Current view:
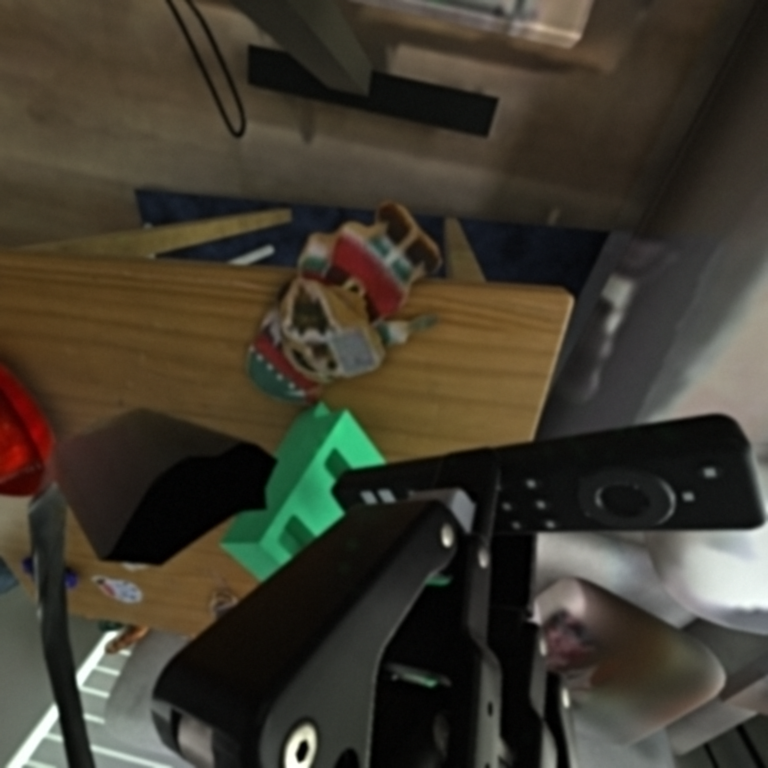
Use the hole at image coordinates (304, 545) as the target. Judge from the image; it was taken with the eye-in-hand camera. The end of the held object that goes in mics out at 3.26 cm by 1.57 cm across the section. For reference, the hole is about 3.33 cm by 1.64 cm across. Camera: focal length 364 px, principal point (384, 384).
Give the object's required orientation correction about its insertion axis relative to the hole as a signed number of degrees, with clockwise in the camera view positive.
-7°

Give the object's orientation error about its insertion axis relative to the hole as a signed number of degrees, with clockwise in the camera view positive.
7°

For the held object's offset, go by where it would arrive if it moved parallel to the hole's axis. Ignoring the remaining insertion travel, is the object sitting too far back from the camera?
Yes.

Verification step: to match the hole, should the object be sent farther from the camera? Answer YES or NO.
NO

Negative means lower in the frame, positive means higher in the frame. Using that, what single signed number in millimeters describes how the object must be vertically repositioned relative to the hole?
-19.8 mm

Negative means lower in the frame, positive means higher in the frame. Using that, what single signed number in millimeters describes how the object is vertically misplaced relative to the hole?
+19.8 mm

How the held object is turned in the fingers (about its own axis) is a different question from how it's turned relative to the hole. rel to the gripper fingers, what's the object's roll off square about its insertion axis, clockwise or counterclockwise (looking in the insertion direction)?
clockwise

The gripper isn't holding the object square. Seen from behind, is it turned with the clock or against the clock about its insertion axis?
It's turned with the clock.
